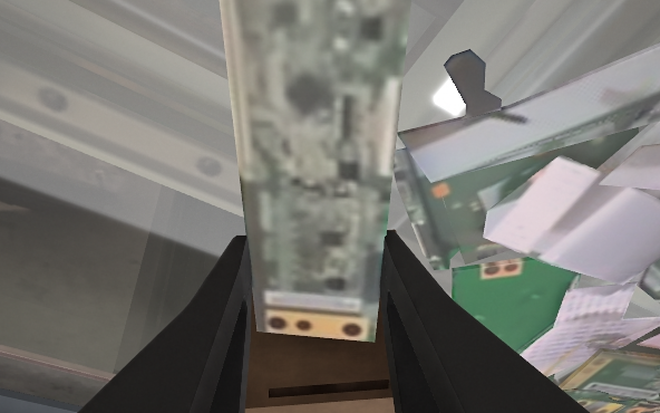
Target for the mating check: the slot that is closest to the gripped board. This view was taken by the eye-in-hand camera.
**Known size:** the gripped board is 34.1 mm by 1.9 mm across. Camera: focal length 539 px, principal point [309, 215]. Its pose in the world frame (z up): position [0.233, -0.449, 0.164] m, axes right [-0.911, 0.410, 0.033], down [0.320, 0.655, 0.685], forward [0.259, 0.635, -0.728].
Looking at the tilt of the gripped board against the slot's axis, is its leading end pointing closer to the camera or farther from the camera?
Closer
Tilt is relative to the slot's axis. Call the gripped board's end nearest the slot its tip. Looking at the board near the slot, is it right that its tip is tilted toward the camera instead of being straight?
Yes
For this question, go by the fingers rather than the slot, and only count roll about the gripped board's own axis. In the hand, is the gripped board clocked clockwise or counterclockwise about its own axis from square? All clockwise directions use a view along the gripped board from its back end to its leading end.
Clockwise
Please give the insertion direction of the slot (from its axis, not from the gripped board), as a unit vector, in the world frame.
[0.33, 0.95, 0.00]
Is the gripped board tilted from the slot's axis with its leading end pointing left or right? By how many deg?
5° left
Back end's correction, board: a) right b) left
b
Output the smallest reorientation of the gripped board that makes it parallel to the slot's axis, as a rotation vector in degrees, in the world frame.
[-4, 1, 5]
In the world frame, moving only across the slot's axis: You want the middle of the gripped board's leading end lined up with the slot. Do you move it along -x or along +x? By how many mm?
2 mm -x
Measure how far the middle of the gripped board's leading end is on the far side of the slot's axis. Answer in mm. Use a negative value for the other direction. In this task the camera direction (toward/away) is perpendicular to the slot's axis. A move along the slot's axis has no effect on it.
11
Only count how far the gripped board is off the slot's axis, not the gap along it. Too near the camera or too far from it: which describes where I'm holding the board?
Too far from it.
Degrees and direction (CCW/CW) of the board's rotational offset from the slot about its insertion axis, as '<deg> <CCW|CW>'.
9 CW
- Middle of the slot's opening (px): [328, 388]
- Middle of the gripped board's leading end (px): [315, 334]
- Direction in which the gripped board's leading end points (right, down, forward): [0.01, 0.77, 0.64]
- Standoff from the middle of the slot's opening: 12 mm
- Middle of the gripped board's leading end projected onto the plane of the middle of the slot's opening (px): [318, 357]
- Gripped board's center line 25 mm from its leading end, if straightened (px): [307, 278]
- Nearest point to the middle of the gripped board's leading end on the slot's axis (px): [325, 366]
